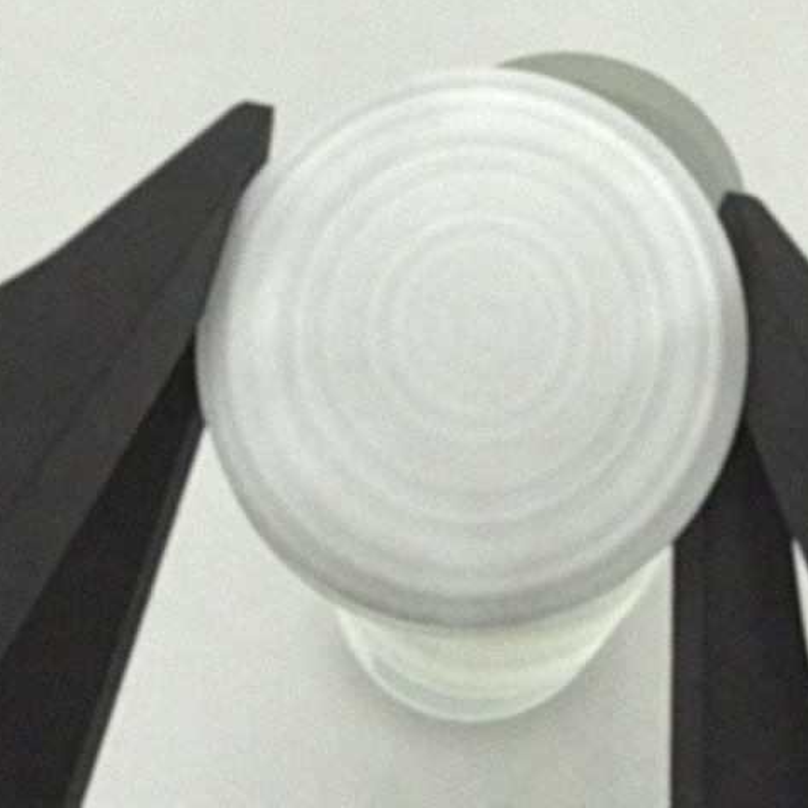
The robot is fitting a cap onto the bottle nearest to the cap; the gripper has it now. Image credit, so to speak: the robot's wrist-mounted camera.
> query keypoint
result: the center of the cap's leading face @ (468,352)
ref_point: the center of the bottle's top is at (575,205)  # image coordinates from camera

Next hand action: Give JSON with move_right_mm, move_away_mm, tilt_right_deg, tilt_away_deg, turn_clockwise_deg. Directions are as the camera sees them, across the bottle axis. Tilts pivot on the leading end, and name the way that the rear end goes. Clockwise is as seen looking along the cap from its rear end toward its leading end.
{"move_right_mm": 6.2, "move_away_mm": 21.1, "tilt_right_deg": -3, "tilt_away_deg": 8, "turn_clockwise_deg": 0}
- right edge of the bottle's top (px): (750,246)
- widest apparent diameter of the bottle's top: 357 px
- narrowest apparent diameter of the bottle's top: 329 px
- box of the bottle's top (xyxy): [396, 50, 750, 383]
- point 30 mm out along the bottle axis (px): (619,50)
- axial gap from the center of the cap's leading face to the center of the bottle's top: 15 mm
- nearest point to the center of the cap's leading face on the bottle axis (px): (594,138)
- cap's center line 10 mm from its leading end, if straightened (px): (475,308)
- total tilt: 8.7°
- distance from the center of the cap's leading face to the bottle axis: 22 mm
